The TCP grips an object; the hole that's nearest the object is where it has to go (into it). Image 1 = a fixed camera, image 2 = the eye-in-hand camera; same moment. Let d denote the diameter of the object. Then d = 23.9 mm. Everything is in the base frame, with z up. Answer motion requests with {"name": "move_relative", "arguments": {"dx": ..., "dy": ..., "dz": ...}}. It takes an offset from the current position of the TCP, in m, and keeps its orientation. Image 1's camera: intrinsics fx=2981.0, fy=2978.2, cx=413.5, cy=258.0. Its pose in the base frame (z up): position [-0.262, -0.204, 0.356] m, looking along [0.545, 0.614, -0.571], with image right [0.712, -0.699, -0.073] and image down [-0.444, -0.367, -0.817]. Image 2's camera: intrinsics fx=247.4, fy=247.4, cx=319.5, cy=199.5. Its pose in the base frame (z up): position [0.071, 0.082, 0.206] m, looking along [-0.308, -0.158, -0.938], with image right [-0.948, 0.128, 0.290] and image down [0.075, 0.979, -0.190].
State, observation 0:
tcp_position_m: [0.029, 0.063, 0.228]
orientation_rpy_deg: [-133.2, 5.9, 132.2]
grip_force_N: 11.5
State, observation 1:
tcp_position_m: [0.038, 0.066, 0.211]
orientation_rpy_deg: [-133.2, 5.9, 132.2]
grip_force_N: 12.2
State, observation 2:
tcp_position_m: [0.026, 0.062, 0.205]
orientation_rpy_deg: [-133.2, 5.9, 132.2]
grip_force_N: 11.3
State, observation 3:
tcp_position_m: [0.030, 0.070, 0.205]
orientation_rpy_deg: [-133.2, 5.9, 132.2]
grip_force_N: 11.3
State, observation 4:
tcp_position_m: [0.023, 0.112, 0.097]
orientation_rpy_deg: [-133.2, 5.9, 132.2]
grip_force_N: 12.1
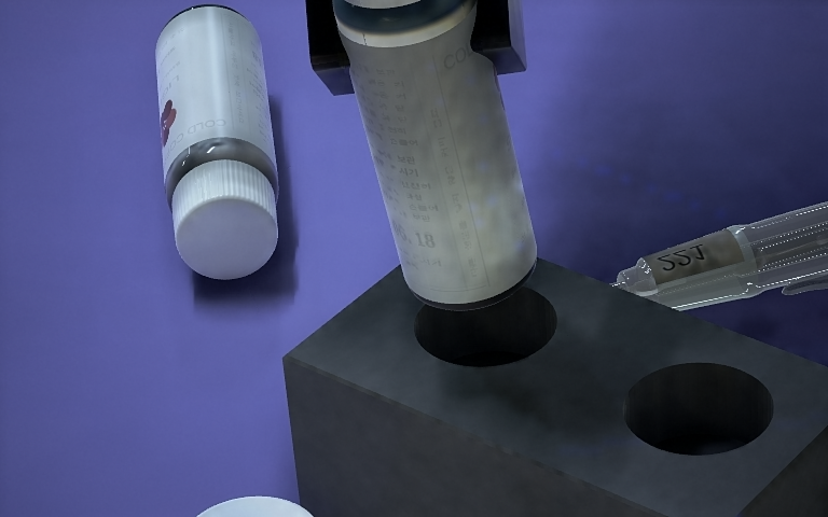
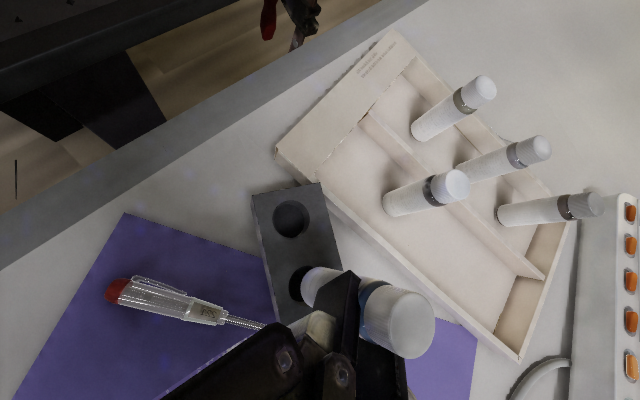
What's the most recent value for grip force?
12.1 N
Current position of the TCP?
[0.023, 0.112, 0.097]
